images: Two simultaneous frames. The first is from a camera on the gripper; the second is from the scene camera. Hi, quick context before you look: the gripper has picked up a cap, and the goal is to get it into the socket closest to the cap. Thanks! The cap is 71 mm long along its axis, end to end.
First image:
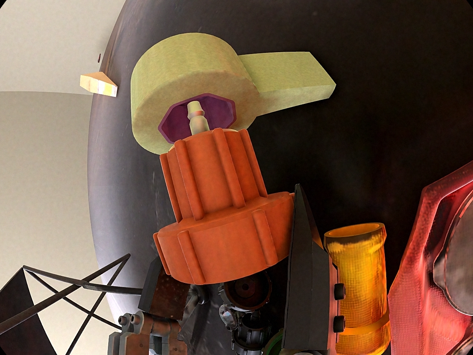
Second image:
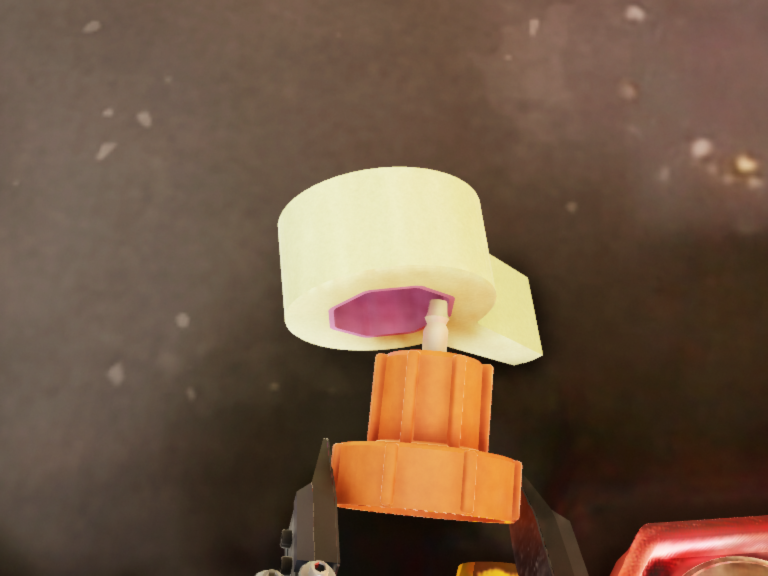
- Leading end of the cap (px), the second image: [438, 301]
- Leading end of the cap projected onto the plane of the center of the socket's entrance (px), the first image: [192, 99]
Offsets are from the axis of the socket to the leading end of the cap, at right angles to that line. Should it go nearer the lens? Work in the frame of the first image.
No
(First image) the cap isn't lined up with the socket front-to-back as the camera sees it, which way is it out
forward, toward the camera
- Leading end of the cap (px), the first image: [193, 104]
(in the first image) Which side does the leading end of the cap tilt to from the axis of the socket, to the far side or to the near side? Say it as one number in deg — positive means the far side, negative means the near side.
-15
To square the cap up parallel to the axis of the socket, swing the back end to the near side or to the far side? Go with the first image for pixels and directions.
Near side
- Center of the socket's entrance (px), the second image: [391, 313]
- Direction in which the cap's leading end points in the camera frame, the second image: [0.10, -0.96, 0.27]
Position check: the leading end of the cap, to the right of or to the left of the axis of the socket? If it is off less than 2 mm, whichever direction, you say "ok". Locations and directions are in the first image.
ok
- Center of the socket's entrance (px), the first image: [198, 123]
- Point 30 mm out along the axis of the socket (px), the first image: [213, 169]
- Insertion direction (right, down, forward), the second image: [-0.11, -0.91, 0.40]
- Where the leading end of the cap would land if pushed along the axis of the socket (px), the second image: [437, 293]
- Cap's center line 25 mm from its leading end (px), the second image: [432, 373]
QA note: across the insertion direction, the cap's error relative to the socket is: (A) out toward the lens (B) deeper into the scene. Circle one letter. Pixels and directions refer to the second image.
A
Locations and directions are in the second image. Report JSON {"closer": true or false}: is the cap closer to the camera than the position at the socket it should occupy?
{"closer": true}
